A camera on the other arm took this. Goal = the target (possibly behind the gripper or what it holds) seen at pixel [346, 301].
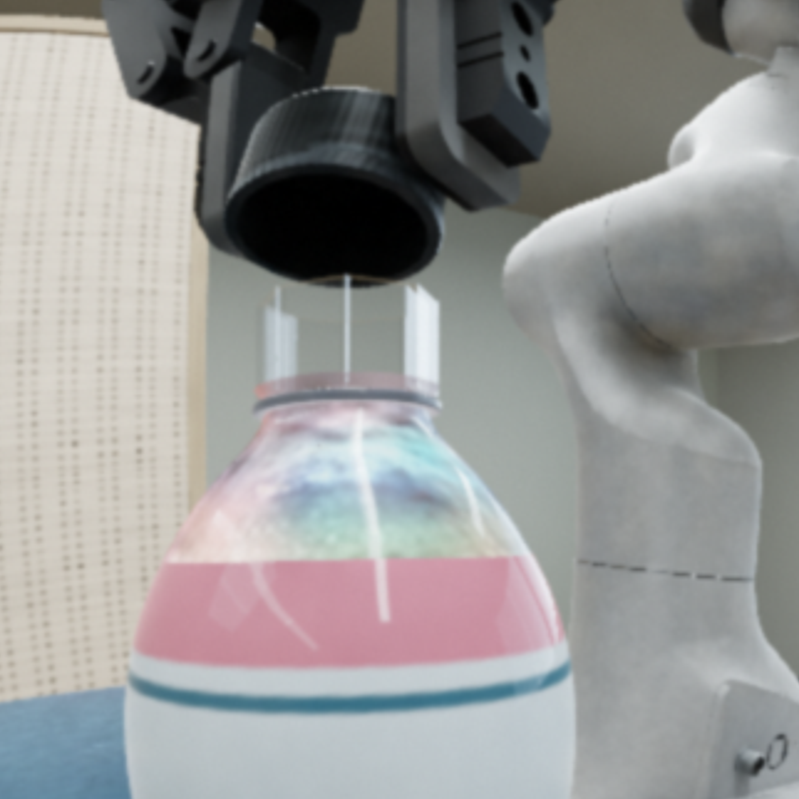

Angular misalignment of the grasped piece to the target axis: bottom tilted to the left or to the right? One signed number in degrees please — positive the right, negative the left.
-8

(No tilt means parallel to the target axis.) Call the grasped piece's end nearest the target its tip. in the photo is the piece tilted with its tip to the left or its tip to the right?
left

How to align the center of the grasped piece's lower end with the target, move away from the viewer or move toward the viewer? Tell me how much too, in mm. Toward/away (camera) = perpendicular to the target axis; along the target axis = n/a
Away, 2.4 mm

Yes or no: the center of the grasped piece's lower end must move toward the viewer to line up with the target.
No

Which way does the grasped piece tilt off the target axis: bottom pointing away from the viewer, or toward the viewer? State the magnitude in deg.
Toward, 16 degrees
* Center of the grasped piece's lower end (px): [331, 233]
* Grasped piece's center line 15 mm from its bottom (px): [347, 164]
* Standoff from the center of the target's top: 10.5 mm
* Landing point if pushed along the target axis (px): [330, 297]
